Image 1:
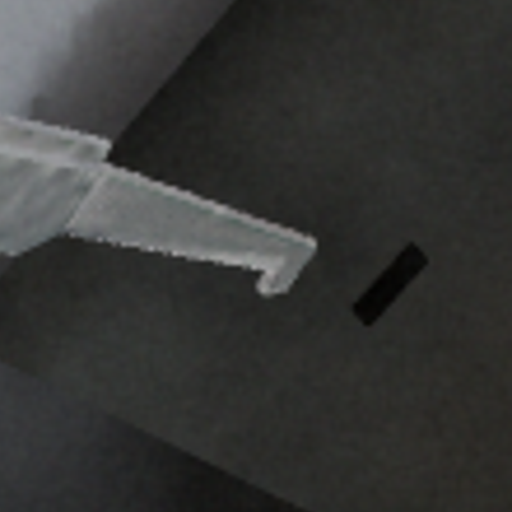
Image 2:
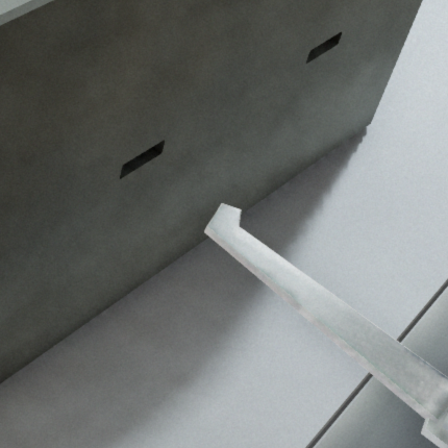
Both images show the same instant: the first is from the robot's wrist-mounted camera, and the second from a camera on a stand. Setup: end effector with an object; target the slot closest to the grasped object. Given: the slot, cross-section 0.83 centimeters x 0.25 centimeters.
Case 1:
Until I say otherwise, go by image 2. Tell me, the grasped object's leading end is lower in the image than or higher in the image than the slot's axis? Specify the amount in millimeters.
0.6 mm lower
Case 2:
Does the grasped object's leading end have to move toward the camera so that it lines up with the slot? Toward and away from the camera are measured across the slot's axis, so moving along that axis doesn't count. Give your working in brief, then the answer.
Image 2: leading end at (210, 213), slot at (142, 159)
Image 1: leading end at (300, 267), slot at (389, 284)
Let g be the gap along the axis, d the offset away from image 2's camera, and s the offset downward in image 2
s ≈ 0.6 mm
In image 2 it looks 11.1 mm out along the axis: 0.9 g + 0.43 d = 11.1
In image 1 it looks 7.5 mm out along the axis: 0.43 g + 0.89 d + 0.14 s = 7.5
Solving: g = 10.9 mm, d = 3.1 mm
Answer: yes
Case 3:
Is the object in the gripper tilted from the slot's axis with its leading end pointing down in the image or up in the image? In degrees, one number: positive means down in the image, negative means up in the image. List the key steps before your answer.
Leading end at (210, 213)
30 mm back along its center line: (412, 361)
If it were straight, that would be at (412, 358)
The difference has a component of 2.9 px down in the image
At about 8.83 px/mm, that's 2.9 / 8.83 = 0.3 mm
Its back end leans asin(0.3 / 30) = 1° that way, so its leading end points up in the image
Answer: -1
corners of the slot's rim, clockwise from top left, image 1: (411, 240), (430, 260), (368, 329), (349, 308)
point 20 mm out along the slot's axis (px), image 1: (281, 264)
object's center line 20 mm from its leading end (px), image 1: (169, 241)
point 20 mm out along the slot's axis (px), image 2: (264, 245)
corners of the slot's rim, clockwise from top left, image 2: (122, 165), (165, 139), (162, 153), (119, 179)
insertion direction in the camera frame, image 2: [-0.66, -0.57, 0.49]
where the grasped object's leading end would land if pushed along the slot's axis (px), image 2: (148, 168)
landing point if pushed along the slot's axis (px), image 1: (357, 277)
